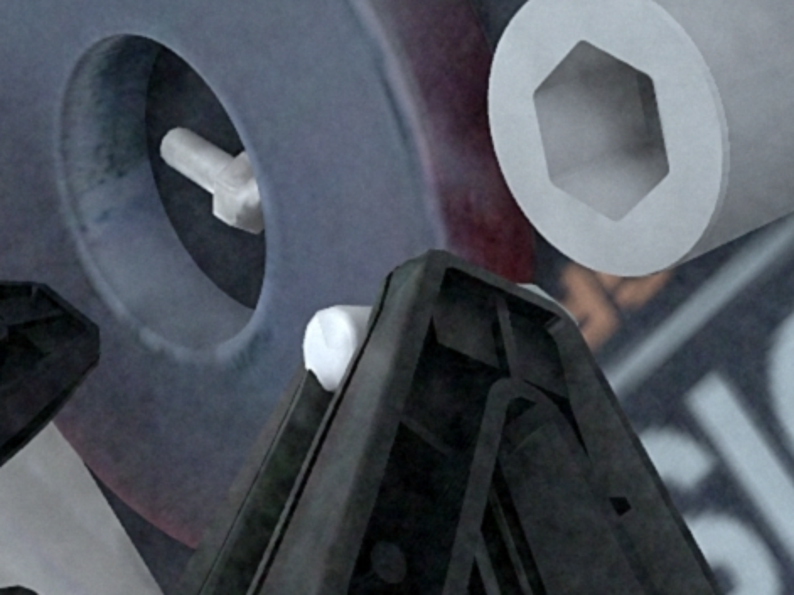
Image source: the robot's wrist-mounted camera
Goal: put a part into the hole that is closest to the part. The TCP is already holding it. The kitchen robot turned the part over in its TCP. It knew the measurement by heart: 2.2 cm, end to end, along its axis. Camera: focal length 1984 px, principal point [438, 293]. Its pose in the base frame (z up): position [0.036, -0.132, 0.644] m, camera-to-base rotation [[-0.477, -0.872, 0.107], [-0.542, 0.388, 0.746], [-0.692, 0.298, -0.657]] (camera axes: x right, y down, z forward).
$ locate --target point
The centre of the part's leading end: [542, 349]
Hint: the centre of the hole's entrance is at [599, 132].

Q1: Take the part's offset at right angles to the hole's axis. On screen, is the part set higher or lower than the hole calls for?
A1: lower
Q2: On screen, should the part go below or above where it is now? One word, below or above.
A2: above
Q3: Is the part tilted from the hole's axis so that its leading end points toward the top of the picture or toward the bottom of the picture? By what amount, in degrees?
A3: Down, 18°
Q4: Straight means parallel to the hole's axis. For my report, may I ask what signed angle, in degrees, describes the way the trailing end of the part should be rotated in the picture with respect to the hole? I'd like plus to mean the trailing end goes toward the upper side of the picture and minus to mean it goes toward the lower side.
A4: -18°
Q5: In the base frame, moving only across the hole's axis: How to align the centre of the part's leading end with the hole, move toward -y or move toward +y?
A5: -y
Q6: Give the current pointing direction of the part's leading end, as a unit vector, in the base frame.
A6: [-0.29, 0.12, -0.95]
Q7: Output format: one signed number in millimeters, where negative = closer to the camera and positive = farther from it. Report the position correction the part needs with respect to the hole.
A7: -4.4
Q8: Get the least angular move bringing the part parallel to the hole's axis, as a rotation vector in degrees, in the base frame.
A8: [-7, -17, 0]
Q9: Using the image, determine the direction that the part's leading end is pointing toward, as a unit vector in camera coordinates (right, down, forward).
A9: [0.73, 0.01, 0.68]
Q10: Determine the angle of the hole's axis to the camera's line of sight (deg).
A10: 43°
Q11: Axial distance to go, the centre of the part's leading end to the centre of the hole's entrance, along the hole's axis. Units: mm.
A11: 10.7 mm
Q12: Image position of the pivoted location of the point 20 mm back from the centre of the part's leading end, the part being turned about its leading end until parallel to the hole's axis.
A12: [354, 439]
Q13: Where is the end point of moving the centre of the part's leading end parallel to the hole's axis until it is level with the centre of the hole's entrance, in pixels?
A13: [630, 306]
